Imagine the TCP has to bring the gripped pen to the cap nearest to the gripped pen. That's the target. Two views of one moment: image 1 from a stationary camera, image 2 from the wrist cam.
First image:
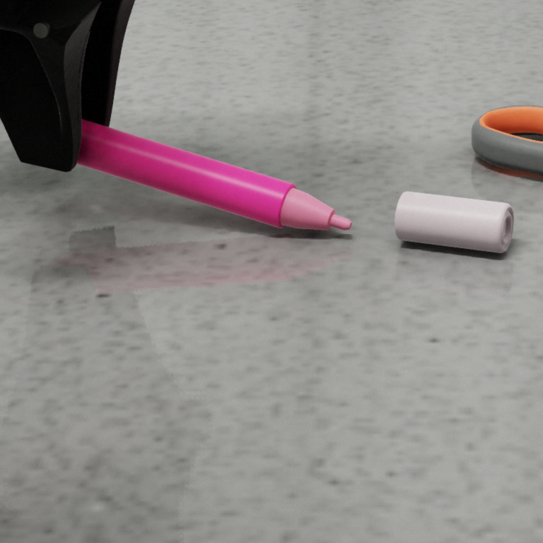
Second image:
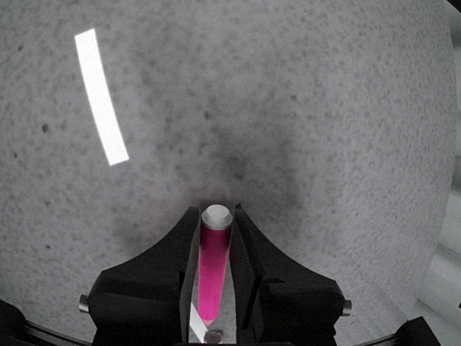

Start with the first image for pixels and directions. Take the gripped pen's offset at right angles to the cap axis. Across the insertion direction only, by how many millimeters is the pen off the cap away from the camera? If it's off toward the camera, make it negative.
-2.8 mm
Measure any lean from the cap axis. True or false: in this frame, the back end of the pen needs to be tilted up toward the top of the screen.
False
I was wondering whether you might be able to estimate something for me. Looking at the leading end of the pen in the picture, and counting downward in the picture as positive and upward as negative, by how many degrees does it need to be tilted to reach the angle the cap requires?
-10°
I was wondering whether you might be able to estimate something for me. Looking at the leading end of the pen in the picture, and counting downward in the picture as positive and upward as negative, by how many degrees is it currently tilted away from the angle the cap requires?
+10°
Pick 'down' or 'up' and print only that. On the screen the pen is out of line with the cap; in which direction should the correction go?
up
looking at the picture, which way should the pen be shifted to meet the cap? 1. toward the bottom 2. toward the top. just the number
2
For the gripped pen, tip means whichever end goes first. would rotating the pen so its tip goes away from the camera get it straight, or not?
no
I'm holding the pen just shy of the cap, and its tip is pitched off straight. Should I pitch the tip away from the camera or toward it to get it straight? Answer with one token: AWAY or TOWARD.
TOWARD
